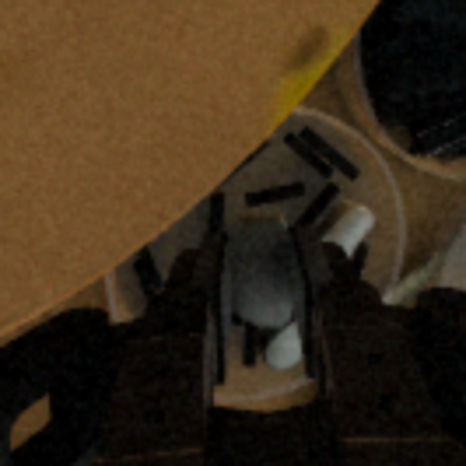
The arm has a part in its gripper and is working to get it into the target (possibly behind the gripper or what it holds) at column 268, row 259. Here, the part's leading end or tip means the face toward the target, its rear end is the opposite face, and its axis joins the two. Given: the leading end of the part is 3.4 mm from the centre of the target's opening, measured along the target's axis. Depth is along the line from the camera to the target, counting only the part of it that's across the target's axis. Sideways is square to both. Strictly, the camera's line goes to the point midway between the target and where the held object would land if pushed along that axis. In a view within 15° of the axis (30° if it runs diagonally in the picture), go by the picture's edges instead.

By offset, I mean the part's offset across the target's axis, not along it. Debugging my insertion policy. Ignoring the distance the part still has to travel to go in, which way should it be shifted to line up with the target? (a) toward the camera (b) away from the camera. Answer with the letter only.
b
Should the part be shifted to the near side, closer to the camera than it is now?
No
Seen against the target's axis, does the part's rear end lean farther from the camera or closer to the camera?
closer
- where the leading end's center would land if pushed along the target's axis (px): (256, 258)
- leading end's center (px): (259, 263)
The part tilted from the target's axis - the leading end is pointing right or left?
right
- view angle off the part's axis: 22.7 degrees
